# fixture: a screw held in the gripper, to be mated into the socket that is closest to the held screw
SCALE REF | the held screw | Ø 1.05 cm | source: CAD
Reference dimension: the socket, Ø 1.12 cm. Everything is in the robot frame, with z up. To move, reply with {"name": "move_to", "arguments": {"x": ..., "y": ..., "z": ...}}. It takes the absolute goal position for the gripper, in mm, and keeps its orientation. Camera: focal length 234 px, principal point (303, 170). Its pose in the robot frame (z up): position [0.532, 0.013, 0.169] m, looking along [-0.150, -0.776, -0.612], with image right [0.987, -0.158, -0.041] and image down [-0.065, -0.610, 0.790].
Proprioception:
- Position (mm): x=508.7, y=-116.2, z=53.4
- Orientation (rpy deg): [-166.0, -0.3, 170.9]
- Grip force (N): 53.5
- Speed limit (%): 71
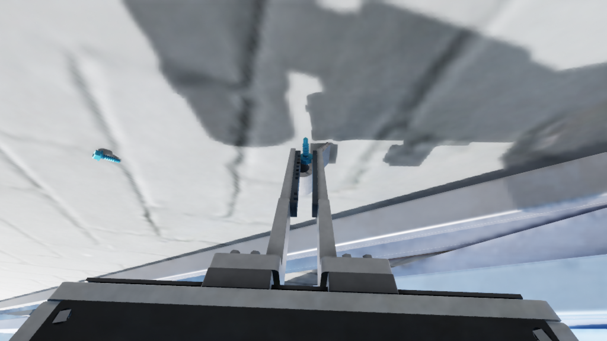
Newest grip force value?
53.5 N

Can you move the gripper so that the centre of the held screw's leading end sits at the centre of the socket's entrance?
{"name": "move_to", "arguments": {"x": 504.9, "y": -122.0, "z": 53.1}}
